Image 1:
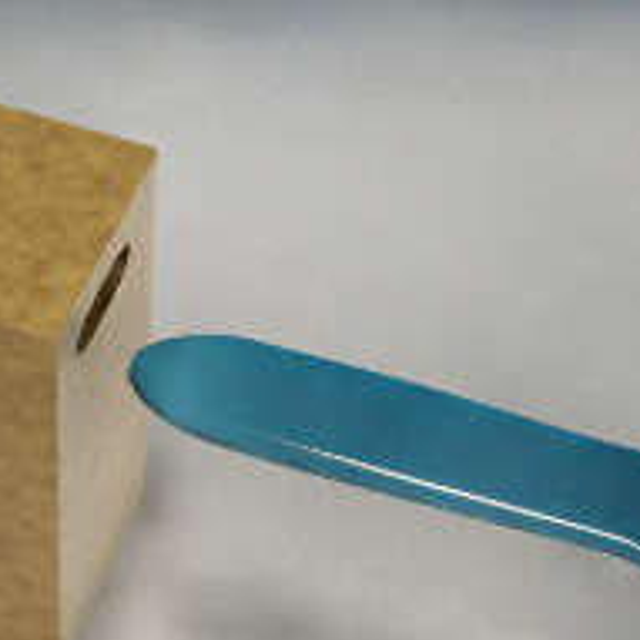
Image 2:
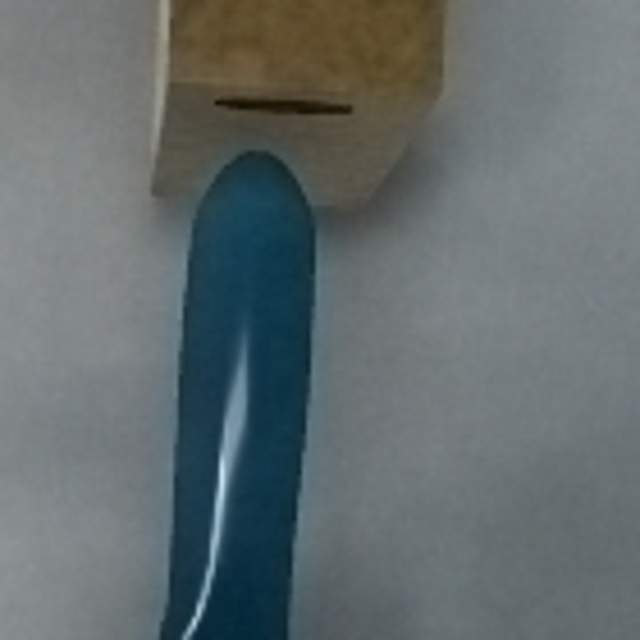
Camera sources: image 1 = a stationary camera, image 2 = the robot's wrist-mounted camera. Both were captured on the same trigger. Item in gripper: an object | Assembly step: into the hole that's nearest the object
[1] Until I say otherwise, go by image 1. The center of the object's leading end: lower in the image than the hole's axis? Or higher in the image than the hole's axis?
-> lower
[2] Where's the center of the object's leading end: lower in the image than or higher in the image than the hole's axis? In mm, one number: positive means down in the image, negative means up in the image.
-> 4.9
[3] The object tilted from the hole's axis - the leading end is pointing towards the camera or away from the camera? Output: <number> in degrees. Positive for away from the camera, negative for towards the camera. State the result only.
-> 1
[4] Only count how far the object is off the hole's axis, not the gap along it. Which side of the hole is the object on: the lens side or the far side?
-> the far side
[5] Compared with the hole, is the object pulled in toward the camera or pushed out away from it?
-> Pushed out
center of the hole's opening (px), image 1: [104, 298]
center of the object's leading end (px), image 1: [133, 363]
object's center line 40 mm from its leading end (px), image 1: [563, 481]
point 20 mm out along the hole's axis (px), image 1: [321, 358]
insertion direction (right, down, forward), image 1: [-0.96, -0.27, 0.01]
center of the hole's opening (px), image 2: [284, 106]
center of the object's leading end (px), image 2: [258, 154]
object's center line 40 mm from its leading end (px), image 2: [235, 546]
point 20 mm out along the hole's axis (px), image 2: [275, 307]
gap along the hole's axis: 3.6 mm
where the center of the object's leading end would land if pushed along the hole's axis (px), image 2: [259, 119]
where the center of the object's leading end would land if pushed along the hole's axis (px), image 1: [96, 353]
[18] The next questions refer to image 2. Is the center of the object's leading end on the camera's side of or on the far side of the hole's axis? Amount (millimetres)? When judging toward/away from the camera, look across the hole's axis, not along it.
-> far side, 4.8 mm
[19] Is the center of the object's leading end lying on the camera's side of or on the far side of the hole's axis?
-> far side
